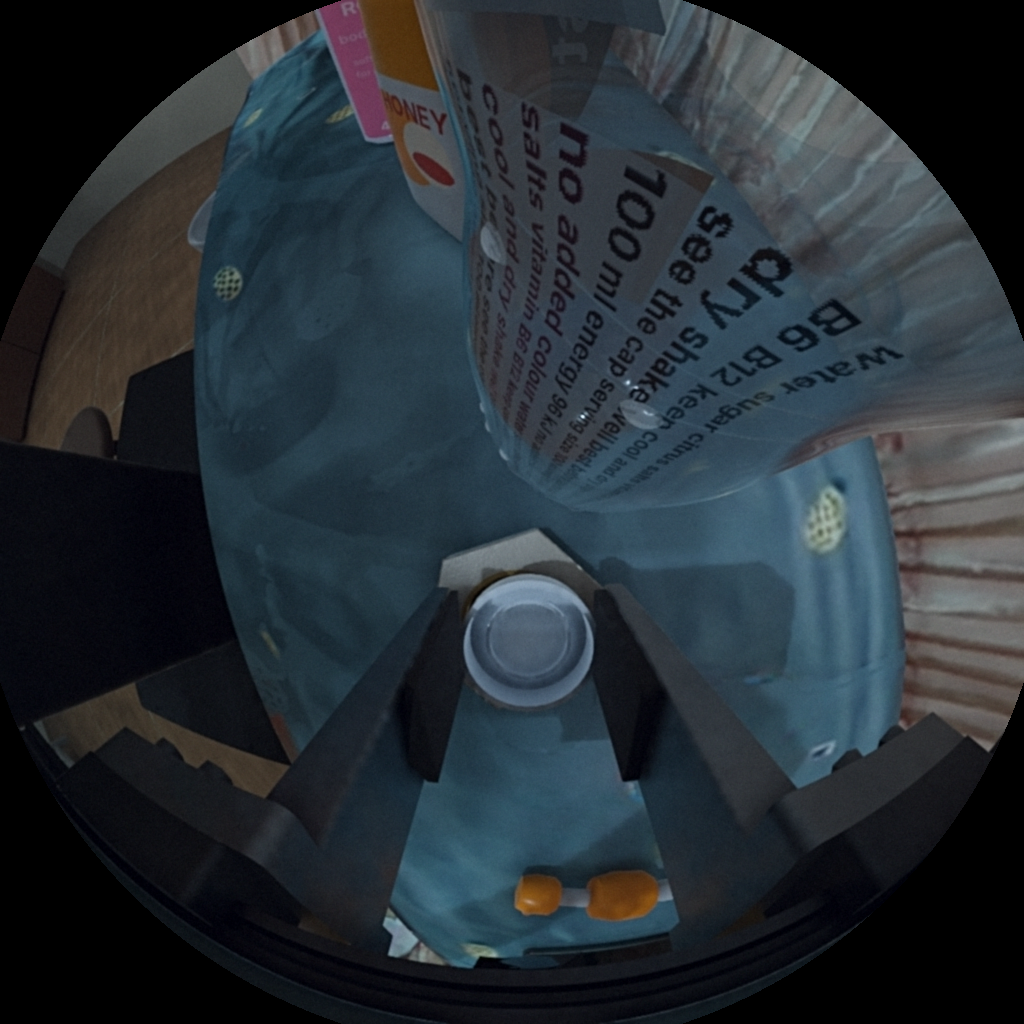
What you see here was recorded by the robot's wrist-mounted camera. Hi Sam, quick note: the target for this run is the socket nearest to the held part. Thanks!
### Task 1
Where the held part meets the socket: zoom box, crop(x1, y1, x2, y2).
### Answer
crop(410, 450, 690, 730)
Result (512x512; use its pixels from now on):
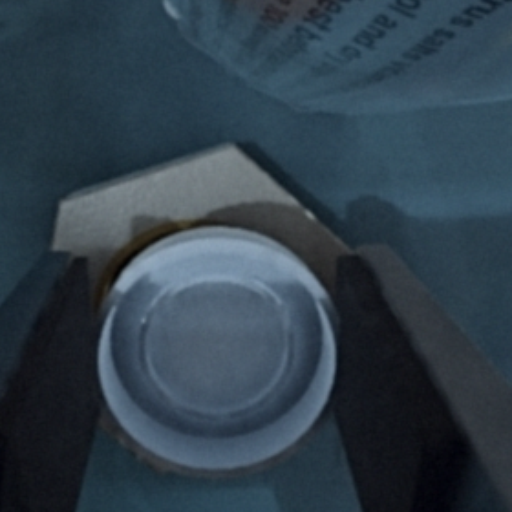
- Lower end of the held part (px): (216, 339)
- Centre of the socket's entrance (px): (195, 321)
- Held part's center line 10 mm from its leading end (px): (217, 360)
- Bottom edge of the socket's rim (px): (194, 408)
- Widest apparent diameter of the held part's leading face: 229 px
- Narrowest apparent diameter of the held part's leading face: 214 px
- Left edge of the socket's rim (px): (100, 320)
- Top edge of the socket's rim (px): (195, 228)
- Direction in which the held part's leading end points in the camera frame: [0.03, 0.04, 1.00]
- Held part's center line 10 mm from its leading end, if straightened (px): (219, 361)
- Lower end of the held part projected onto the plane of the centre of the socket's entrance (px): (210, 292)

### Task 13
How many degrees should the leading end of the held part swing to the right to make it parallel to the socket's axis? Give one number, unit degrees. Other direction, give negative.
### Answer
-2

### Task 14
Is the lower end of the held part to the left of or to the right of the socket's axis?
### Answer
Right

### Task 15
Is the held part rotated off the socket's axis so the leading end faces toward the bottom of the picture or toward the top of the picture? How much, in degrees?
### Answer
1° down

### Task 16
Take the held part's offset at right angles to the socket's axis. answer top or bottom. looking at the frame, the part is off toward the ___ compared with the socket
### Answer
top
